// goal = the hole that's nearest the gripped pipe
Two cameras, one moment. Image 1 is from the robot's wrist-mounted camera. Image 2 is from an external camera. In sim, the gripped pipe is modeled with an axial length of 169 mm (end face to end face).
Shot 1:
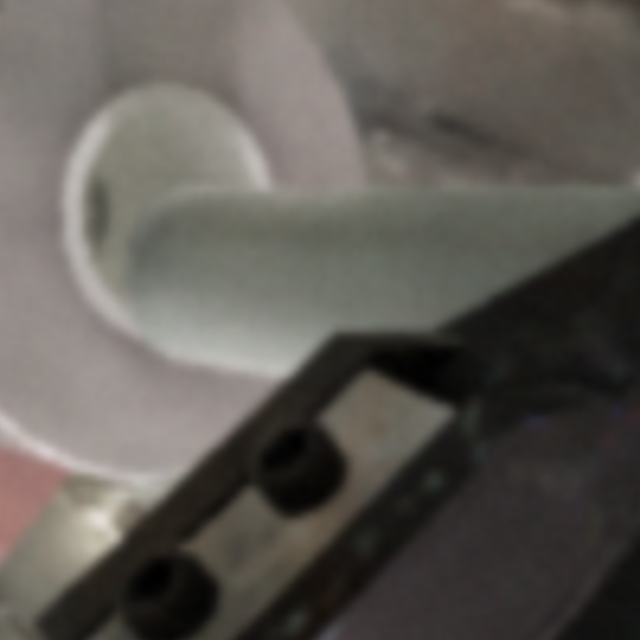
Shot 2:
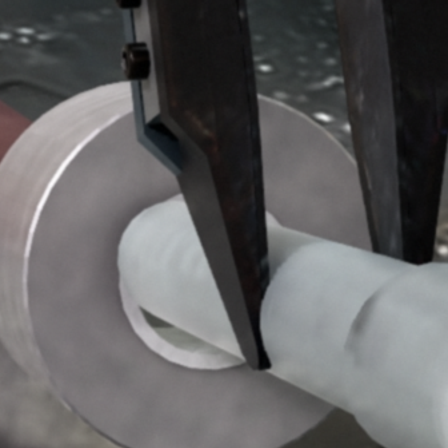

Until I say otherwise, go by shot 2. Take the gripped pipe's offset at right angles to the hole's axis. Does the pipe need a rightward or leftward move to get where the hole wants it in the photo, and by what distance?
Rightward, 6.3 mm
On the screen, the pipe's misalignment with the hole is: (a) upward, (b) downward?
(a) upward
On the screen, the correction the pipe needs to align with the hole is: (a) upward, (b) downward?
(b) downward
